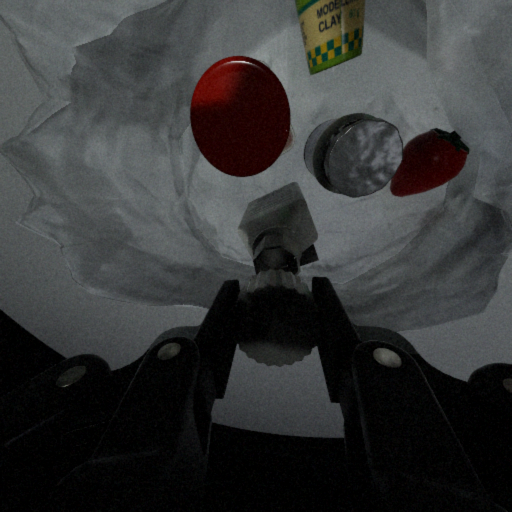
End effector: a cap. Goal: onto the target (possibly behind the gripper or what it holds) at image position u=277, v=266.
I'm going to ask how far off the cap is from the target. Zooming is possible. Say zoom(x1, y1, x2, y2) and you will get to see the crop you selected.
zoom(180, 190, 340, 350)
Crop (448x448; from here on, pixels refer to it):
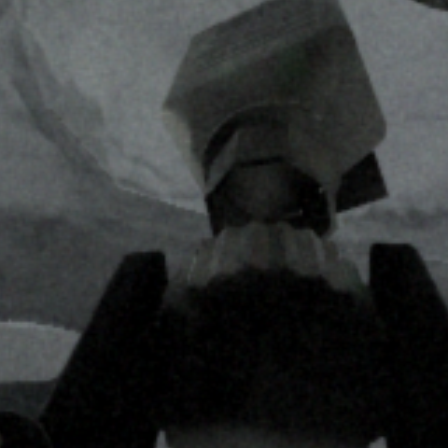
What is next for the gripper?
Tilt the cap's rear end 18 deg further from the camera, pivoting on its leading end. Then guide it straight on.
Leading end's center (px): (266, 321)
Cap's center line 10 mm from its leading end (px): (266, 352)
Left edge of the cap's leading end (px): (162, 317)
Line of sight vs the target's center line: 33 deg
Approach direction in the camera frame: [0.09, -0.50, 0.86]
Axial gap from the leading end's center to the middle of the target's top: 30.7 mm
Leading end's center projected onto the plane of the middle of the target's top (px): (268, 213)
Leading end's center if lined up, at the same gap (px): (270, 322)
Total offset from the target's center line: 0.7 mm
